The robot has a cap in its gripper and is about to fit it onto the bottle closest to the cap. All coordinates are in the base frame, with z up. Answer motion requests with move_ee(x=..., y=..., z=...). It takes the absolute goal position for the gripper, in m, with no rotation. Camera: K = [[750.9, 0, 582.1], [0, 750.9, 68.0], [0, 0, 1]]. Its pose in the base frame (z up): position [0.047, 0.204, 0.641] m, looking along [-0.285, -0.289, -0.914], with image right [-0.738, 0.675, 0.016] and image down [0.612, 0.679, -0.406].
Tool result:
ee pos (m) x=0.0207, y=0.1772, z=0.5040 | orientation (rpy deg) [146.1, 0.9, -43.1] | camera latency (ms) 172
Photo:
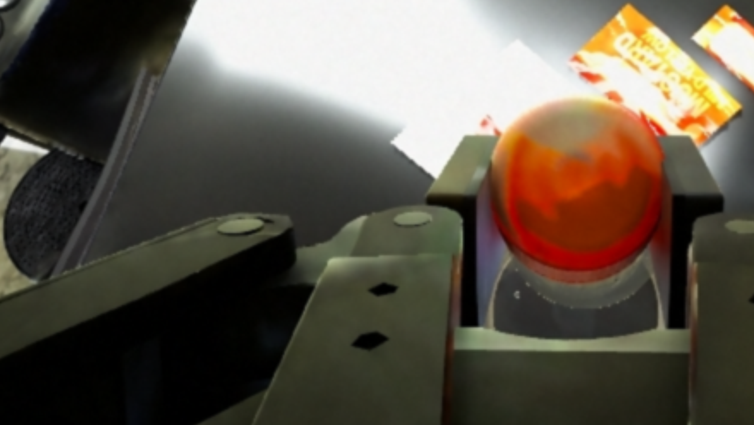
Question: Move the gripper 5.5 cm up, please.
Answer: move_ee(x=0.0207, y=0.1772, z=0.5590)
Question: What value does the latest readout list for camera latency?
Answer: 172 ms
